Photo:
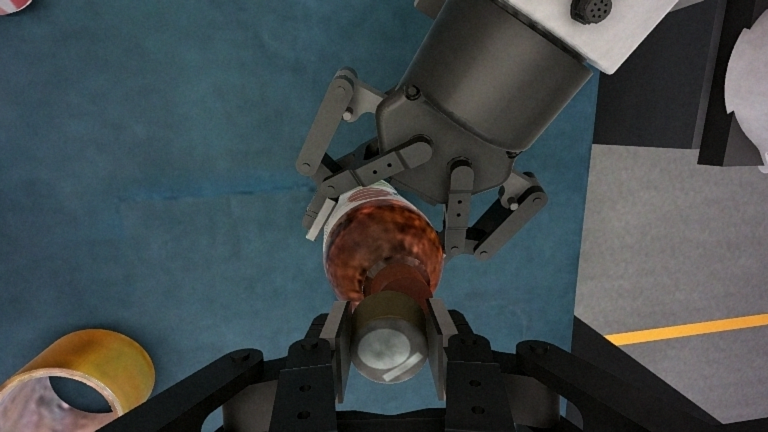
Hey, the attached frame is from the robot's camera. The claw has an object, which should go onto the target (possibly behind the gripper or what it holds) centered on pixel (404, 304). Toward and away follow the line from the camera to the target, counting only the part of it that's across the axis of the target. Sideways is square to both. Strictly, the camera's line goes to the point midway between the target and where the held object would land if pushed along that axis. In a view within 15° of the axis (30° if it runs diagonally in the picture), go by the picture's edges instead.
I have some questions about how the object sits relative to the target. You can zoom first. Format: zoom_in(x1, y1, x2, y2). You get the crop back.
zoom_in(300, 240, 470, 410)
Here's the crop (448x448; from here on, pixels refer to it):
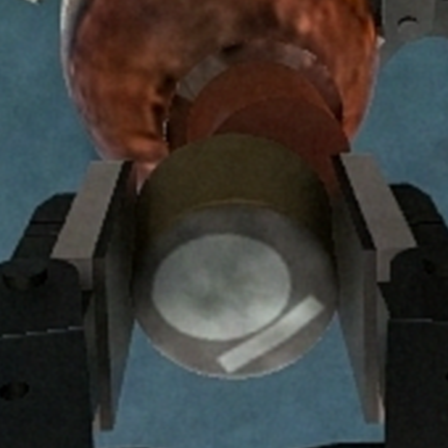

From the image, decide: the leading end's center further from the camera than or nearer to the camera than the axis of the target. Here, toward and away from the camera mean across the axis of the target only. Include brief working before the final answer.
Leading end at (232, 220), target at (276, 170)
Gap along the axis ≈ 4.2 mm
Pushed straight on, it lands at (228, 207)
Its miss has a component of 14.9 px further from the camera
Scale that way ≈ 5.63 px/mm
Offset = 14.9 / 5.63 = 2.6 mm
So: further

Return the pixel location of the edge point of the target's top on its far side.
(302, 235)

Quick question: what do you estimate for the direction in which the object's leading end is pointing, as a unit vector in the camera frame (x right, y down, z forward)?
[-0.01, -0.31, 0.95]

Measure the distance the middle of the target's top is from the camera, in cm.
16.1 cm

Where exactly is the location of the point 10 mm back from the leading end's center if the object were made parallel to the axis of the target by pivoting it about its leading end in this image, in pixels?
(244, 255)

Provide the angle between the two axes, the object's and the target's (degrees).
10
